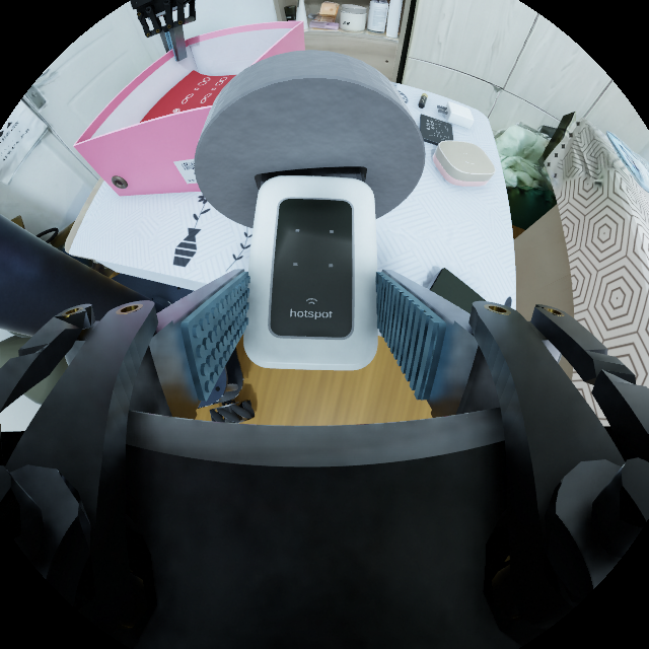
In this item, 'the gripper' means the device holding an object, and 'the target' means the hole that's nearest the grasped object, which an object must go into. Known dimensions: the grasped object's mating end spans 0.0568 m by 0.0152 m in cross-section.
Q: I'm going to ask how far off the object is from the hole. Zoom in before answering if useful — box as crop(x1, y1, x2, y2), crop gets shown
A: crop(170, 110, 470, 410)
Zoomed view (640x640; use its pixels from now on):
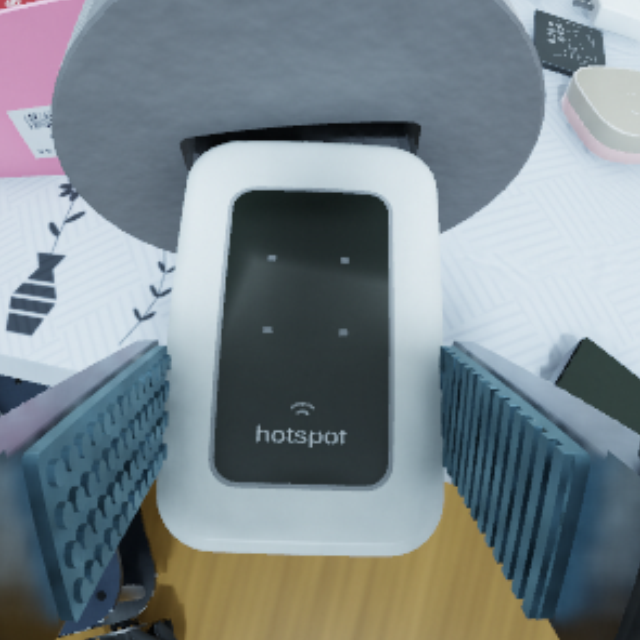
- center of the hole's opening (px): (301, 147)
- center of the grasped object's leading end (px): (313, 155)
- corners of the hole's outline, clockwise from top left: (176, 138), (423, 121), (414, 164), (190, 180)
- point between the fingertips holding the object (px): (305, 393)
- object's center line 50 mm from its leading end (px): (304, 348)
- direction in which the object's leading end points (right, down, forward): [0.03, -0.99, 0.10]
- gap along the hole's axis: 2.7 mm
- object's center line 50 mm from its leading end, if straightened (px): (329, 339)
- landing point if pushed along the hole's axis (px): (312, 147)
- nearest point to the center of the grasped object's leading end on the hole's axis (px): (301, 155)
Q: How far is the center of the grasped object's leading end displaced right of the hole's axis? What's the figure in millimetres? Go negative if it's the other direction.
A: +2.8
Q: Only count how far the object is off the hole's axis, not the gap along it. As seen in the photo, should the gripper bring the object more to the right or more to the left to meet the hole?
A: It should bring it more to the left.
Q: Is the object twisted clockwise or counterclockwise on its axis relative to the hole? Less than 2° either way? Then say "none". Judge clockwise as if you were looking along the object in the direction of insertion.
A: clockwise
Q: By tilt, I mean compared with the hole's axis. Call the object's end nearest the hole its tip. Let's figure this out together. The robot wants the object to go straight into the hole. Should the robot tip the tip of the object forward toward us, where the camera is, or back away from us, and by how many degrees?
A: Back away from us, 6 degrees.
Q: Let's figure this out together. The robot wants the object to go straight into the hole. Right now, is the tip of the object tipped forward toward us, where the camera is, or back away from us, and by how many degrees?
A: Forward toward us, 6 degrees.
